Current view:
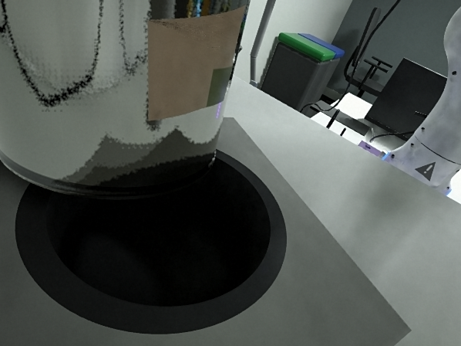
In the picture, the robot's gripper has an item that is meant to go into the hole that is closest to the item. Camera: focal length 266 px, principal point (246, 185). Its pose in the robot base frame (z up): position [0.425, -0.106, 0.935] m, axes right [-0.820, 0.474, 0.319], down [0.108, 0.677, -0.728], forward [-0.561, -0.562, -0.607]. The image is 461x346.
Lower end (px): (122, 138)
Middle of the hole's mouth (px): (174, 202)
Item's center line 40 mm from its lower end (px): (122, 22)
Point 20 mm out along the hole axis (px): (184, 159)
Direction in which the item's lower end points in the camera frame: [-0.26, 0.79, 0.55]
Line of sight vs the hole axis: 44°
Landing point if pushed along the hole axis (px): (121, 152)
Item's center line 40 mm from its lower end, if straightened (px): (126, 26)
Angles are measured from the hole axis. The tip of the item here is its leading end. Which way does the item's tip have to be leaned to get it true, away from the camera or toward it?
Away
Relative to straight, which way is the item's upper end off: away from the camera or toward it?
Its upper end is off away from the camera.
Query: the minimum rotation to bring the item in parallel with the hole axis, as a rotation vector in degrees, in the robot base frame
[-6, 0, 0]
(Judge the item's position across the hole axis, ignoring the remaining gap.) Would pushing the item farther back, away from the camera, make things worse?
Yes
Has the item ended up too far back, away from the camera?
Yes
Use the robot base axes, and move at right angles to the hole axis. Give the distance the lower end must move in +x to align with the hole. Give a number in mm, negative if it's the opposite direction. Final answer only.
-11.8
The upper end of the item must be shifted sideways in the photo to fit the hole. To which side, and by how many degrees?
Right, 2°
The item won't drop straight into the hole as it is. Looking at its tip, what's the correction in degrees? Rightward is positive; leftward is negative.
-2°
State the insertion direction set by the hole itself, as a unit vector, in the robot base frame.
[0.00, 0.00, -1.00]
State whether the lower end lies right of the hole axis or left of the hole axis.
Left
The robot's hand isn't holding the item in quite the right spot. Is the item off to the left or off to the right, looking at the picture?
It's off to the left.
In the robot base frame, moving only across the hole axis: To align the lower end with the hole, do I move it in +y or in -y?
+y
